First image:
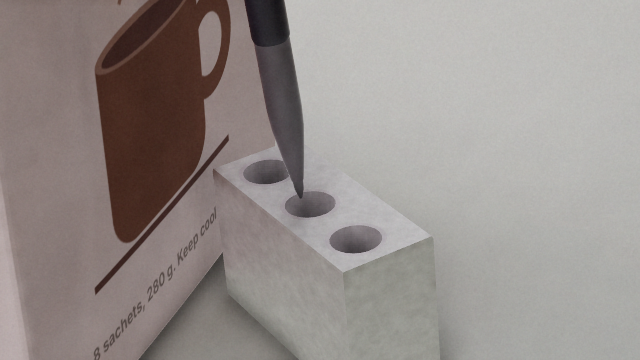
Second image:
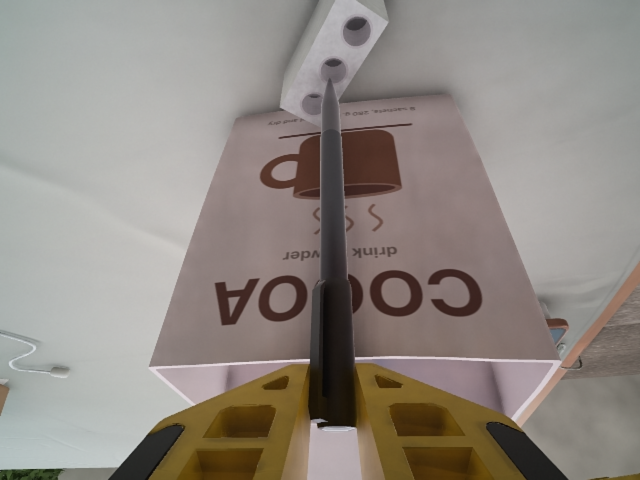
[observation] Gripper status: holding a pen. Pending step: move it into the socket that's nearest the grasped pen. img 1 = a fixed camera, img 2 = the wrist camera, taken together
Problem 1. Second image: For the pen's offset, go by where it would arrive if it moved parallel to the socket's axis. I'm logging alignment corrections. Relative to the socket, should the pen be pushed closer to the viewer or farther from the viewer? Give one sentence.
It should be pushed closer to the viewer.
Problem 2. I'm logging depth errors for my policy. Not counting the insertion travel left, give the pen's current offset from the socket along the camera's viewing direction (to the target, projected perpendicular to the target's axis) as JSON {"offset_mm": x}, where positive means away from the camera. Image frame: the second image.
{"offset_mm": 3}
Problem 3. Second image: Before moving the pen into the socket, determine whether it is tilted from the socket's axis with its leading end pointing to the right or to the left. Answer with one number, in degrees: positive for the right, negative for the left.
0
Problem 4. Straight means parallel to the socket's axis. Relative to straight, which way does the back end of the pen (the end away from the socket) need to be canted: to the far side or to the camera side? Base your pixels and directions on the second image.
Camera side
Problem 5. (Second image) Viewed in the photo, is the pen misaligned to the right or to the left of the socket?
Left
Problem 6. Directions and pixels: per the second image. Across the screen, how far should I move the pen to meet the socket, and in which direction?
2 mm to the right
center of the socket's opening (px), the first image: (310, 204)
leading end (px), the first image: (300, 197)
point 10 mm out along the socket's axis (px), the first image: (306, 167)
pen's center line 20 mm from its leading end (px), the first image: (287, 122)
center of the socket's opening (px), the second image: (333, 71)
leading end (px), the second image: (329, 78)
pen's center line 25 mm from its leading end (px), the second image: (330, 111)
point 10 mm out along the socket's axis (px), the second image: (333, 82)
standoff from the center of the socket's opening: 0 mm
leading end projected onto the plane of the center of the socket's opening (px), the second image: (329, 78)
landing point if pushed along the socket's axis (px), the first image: (300, 198)
